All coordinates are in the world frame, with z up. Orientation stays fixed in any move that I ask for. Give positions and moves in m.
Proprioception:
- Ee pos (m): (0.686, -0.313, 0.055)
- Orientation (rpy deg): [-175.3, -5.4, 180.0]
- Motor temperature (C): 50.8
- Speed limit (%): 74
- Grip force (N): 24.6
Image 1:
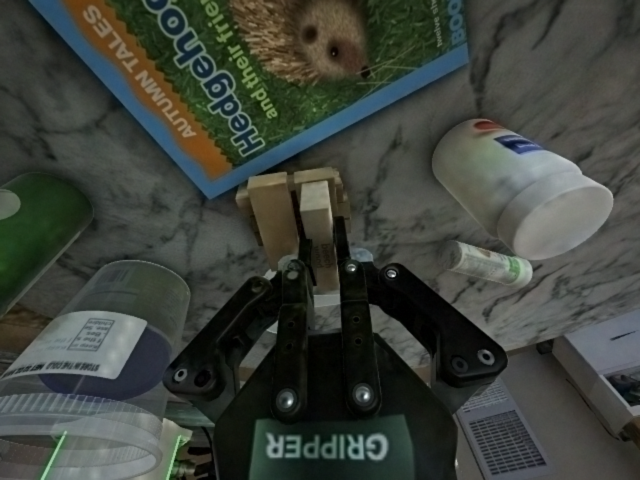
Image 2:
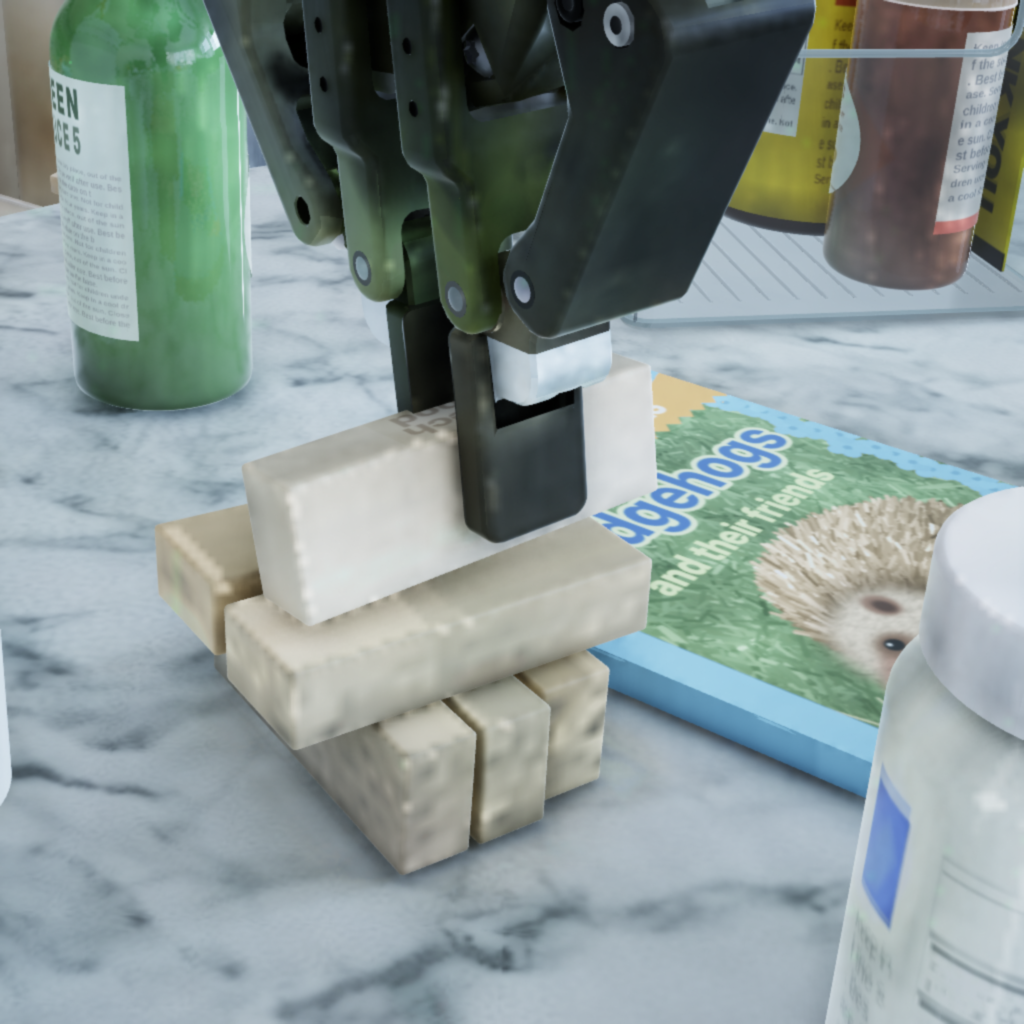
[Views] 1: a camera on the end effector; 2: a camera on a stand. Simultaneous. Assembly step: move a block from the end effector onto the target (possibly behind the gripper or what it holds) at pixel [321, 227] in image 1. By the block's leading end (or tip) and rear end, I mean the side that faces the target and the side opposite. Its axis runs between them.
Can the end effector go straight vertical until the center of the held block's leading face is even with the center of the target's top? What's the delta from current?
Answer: (0.000, 0.000, -0.007)
